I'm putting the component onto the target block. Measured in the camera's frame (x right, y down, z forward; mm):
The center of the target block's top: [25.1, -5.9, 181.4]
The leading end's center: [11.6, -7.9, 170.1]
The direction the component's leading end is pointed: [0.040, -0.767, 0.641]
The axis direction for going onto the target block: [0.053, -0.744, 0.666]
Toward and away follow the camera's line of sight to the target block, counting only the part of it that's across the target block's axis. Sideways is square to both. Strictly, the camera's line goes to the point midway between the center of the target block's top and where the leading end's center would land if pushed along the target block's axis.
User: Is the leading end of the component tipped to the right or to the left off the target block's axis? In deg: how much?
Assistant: Left, 1°
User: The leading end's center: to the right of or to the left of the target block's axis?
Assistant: Left
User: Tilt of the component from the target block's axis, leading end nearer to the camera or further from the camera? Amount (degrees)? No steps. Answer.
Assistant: Nearer, 2°
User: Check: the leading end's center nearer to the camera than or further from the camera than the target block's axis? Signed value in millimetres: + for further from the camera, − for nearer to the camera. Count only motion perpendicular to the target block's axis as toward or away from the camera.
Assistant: -10.9
